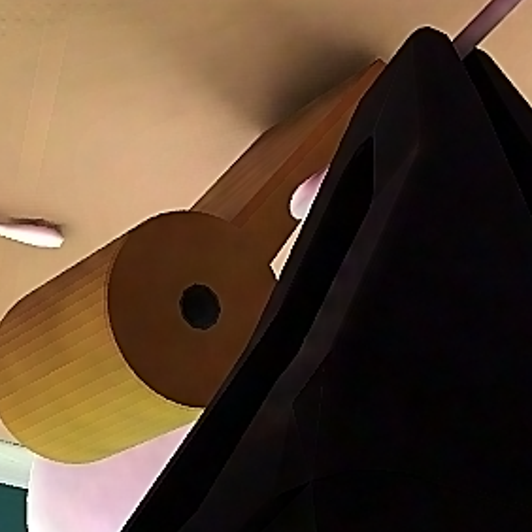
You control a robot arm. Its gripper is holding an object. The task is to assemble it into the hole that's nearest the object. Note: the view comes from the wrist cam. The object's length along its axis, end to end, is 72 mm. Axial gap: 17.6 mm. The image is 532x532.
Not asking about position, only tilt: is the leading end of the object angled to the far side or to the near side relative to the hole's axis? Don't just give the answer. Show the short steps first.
If it were straight, the object would be seen about 40° from end-on
It's seen about 38° from end-on
Its back end leans 40 - 38 = 2° to the near side, so its leading end points to the far side
So: Far side
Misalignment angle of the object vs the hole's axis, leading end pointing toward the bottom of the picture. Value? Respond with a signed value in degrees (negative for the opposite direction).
10
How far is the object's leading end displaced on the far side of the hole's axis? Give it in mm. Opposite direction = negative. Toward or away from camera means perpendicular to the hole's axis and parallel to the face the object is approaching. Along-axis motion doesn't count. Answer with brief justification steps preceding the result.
Leading end at [297, 212], hole at [200, 306]
Gap along the axis ≈ 17.6 mm
Pushed straight in, it lands at [223, 253]
Its miss has a component of 45.4 px to the far side
Scale that way ≈ 6.3 px/mm
Offset = 45.4 / 6.3 = 7.2 mm
So: 7.2
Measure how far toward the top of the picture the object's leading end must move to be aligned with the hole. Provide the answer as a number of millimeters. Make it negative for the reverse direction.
-4.8
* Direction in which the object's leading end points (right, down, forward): [-0.54, 0.53, 0.65]
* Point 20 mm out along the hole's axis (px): [285, 262]
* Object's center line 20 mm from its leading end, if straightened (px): [392, 159]
